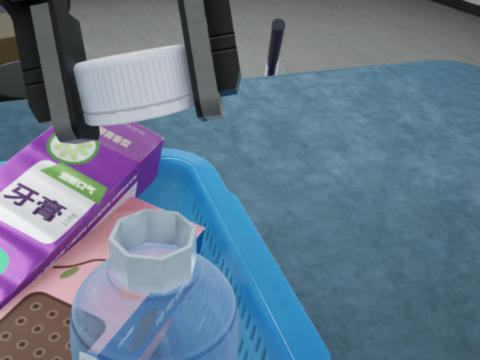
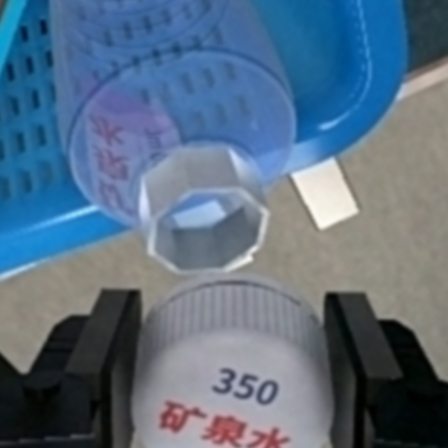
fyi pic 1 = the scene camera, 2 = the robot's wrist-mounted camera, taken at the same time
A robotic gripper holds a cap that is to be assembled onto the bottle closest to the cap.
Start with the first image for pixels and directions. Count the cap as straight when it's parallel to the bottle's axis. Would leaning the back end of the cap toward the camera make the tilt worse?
No
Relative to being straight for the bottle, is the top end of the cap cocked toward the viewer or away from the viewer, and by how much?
Away from the viewer, 16.5°
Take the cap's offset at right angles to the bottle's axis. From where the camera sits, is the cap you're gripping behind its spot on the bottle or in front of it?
Behind
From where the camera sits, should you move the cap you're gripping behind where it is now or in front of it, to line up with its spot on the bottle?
In front
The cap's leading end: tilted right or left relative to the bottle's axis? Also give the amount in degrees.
right, 10.5°
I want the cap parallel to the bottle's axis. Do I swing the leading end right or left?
left
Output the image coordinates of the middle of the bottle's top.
(153, 232)
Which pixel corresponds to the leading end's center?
(142, 112)
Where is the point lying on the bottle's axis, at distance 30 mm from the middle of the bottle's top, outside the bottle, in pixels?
(152, 147)
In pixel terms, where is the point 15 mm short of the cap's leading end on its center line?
(131, 60)
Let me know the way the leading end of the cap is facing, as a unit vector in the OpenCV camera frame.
[0.16, 0.95, 0.27]
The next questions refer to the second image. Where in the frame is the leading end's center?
(232, 349)
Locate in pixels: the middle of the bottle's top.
(208, 232)
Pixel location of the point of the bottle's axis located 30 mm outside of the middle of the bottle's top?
(240, 344)
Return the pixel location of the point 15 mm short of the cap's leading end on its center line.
(232, 408)
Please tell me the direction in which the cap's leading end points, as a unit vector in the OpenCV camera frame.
[0.01, -0.45, 0.89]
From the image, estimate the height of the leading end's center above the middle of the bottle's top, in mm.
36.9 mm
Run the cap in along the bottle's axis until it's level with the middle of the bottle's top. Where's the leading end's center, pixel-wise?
(193, 206)
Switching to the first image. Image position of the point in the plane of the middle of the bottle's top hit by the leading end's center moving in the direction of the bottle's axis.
(145, 216)
